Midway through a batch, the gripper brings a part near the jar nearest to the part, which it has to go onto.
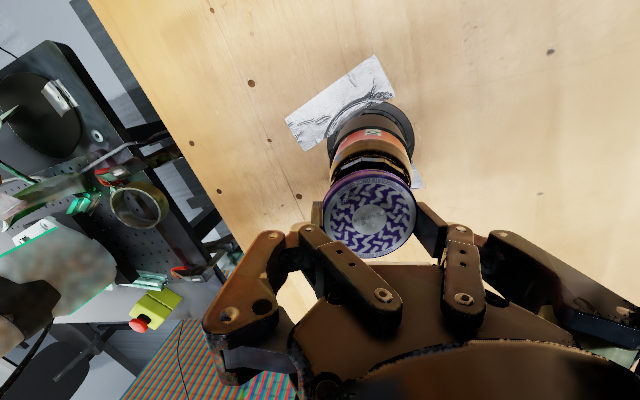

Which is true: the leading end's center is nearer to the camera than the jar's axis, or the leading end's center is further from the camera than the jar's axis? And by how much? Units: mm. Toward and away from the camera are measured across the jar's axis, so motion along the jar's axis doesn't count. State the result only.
6 mm further
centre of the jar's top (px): (368, 198)
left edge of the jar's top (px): (329, 197)
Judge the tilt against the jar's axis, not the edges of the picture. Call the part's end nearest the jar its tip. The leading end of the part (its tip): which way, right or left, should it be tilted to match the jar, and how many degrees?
Right, 11°
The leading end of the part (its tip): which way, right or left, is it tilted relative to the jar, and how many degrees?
Left, 11°
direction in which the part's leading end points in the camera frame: [0.01, -0.42, 0.91]
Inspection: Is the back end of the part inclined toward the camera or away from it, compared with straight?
The back end is inclined 5° toward the camera.
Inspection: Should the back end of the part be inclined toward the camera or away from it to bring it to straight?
The back end should be inclined 5° away from the camera.
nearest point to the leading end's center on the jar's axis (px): (368, 207)
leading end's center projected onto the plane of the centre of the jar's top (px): (367, 205)
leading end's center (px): (367, 214)
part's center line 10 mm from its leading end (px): (369, 221)
